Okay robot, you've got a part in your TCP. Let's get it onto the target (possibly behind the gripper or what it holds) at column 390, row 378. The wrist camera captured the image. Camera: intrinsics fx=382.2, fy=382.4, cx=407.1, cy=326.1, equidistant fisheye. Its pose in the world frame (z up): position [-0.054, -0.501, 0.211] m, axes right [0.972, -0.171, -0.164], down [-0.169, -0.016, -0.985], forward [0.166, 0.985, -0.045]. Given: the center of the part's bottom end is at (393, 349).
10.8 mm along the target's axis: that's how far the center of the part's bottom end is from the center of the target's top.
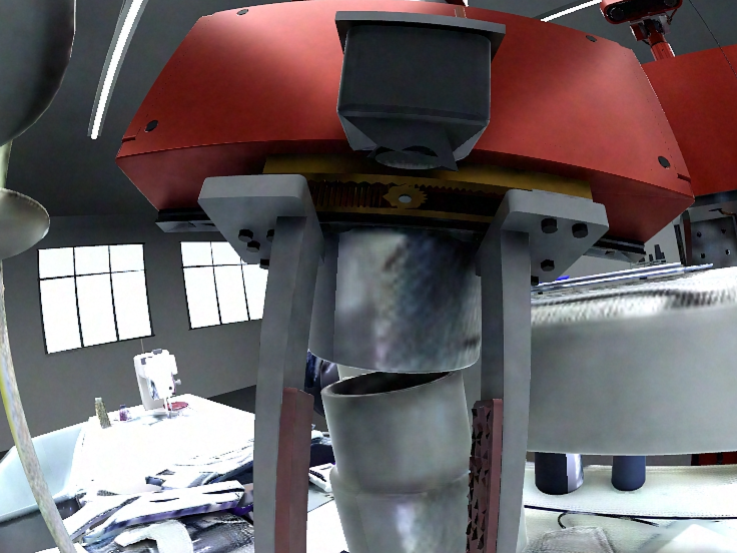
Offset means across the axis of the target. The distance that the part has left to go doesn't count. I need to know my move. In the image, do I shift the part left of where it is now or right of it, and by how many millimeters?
Left of it, 2.8 mm
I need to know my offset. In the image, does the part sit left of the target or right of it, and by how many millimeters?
Right of it, 2.8 mm
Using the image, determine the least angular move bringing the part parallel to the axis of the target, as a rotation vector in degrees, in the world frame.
[-8, -12, 0]
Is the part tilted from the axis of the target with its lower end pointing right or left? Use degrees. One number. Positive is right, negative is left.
-12.8
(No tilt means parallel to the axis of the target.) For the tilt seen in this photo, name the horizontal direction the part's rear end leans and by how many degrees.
Right, 12.8°
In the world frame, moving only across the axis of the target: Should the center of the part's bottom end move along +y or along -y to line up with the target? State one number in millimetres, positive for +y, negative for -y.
1.4
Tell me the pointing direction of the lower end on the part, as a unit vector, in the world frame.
[-0.21, 0.14, -0.97]
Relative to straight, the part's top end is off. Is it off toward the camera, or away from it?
toward
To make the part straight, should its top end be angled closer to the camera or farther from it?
It should be angled farther from the camera.
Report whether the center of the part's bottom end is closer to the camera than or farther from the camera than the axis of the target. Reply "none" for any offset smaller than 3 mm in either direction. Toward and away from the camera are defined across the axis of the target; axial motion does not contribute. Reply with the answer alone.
none
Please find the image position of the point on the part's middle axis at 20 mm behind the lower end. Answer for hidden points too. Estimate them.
(396, 296)
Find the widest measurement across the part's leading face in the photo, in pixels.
172
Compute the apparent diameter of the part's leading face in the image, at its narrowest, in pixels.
38
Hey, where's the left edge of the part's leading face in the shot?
(307, 345)
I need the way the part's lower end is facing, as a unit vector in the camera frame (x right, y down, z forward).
[-0.07, 0.99, 0.15]
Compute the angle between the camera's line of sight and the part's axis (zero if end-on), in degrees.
77.8
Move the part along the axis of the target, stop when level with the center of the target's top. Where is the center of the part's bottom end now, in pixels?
(398, 378)
